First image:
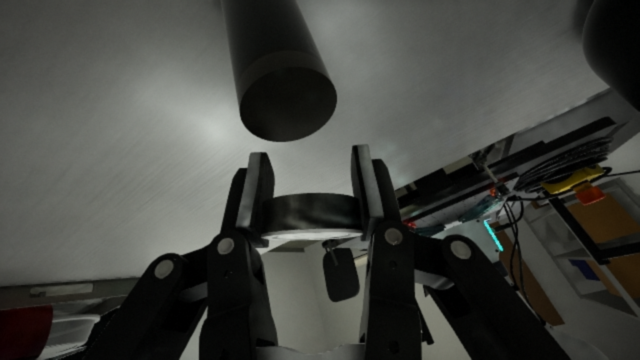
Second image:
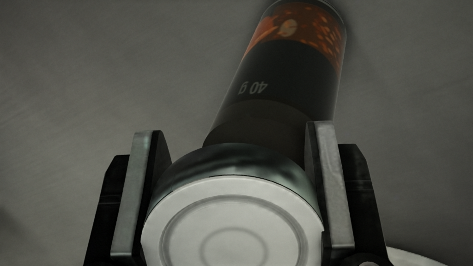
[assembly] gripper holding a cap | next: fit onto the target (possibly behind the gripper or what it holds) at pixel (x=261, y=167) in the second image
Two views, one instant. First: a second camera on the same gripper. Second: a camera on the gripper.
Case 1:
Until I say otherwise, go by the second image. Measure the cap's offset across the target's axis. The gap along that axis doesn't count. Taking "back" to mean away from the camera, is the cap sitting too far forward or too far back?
too far forward
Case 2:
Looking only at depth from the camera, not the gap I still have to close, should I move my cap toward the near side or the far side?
Toward the far side.
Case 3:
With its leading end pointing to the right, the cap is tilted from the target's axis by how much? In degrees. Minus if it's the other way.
-11
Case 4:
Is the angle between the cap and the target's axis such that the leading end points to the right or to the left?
Left
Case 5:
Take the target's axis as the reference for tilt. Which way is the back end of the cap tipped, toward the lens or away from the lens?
Toward the lens
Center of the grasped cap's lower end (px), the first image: [311, 204]
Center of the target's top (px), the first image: [290, 110]
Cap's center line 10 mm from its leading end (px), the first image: [312, 229]
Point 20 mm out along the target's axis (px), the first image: [302, 149]
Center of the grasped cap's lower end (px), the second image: [234, 214]
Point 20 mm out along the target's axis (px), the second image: [246, 214]
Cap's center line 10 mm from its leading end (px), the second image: [234, 244]
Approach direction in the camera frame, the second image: [0.25, -0.64, 0.73]
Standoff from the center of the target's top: 35.3 mm
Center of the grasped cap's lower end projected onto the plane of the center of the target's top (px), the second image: [265, 123]
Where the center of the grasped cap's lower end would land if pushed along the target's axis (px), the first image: [292, 139]
